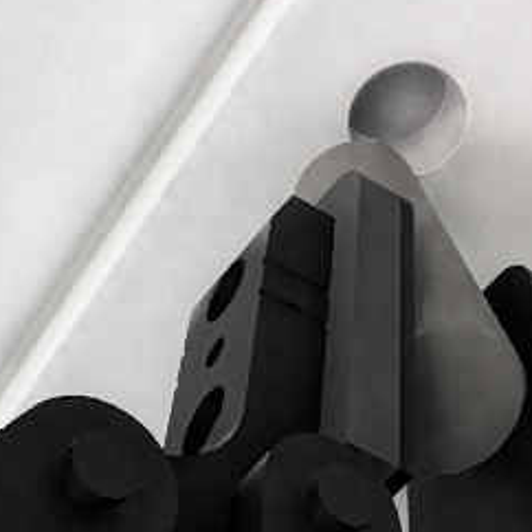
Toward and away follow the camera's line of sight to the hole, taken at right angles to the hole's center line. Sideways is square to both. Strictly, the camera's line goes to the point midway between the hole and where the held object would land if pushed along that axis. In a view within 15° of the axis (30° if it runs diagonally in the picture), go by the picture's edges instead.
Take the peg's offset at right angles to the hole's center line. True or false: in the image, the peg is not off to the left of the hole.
False

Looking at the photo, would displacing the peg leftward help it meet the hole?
No
